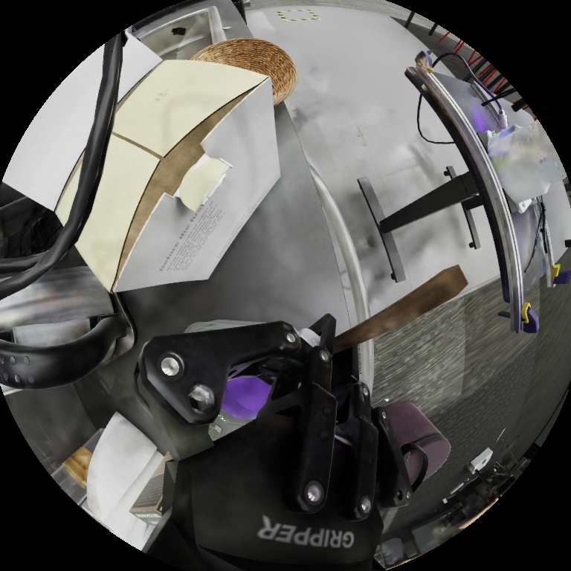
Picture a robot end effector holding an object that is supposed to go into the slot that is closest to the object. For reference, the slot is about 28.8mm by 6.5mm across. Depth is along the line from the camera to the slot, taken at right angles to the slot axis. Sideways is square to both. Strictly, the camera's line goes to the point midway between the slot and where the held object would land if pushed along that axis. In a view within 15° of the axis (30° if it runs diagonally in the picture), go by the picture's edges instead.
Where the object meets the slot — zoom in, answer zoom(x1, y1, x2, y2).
zoom(200, 320, 300, 420)
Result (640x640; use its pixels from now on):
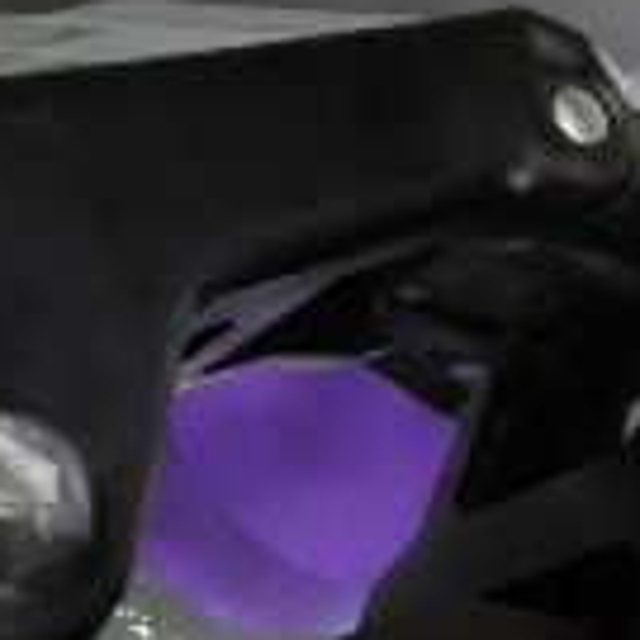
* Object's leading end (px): (418, 340)
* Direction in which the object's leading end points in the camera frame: [-0.59, 0.50, 0.64]
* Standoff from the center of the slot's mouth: 3 mm
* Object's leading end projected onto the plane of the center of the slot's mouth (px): (410, 346)
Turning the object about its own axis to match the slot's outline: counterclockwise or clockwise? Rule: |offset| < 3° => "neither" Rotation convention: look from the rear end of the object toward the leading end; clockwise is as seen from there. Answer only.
Counterclockwise
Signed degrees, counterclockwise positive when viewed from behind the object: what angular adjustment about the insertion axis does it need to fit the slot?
+10
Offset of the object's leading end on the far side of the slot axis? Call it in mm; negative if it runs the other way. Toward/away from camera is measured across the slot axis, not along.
4
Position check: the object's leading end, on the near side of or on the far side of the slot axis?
Far side
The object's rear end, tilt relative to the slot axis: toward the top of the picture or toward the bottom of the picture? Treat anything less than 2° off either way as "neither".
Down
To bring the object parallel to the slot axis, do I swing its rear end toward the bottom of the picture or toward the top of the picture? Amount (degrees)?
11° up
